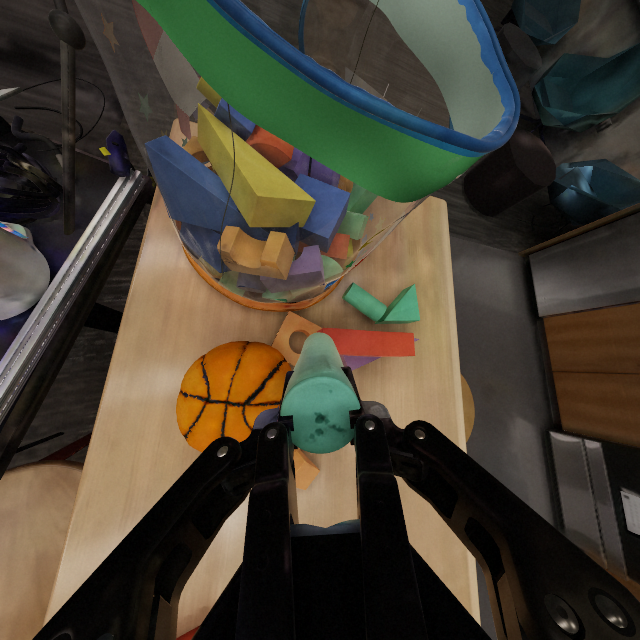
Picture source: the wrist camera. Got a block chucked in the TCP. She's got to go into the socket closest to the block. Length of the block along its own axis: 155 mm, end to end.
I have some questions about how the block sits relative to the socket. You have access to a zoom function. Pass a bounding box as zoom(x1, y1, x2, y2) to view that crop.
zoom(260, 260, 400, 400)
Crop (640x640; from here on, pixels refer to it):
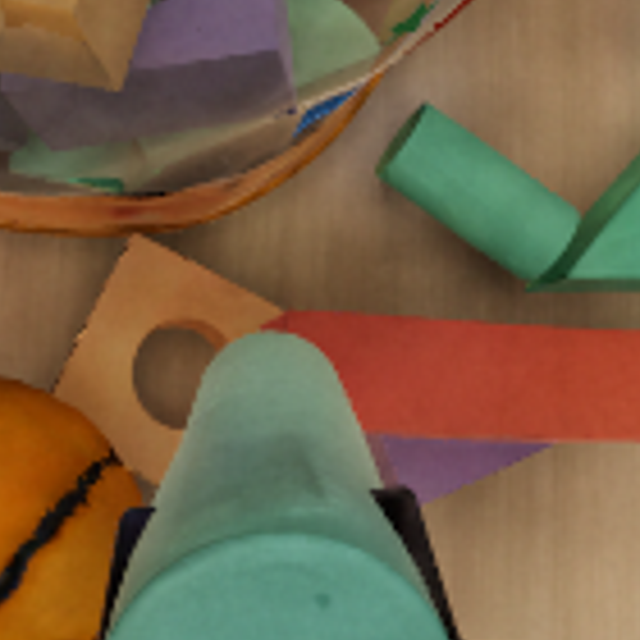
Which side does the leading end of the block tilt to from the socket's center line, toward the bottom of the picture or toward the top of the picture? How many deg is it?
up, 15°
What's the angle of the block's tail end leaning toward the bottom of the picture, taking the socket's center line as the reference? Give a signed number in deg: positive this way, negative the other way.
15
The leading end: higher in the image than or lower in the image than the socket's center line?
lower
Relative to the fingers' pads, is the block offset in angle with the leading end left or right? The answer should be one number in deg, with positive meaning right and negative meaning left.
0
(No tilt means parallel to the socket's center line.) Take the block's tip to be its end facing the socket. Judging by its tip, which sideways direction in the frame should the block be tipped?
Left
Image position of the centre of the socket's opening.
[186, 373]
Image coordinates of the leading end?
[270, 402]
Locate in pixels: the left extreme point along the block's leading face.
[198, 396]
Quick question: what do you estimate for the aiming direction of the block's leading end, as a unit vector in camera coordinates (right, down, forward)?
[0.00, -0.07, 1.00]
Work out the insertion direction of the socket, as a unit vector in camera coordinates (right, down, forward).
[-0.27, 0.19, 0.94]
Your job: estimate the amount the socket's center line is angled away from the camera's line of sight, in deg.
12°
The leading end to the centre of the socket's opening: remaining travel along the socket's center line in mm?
Hard to tell from nearly end-on: probably 68 to 104 mm. A look from the side would settle it.
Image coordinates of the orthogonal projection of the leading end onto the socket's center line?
[254, 338]
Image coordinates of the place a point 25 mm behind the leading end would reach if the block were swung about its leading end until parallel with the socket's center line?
[299, 394]
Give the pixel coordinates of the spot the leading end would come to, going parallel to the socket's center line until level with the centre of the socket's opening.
[198, 420]
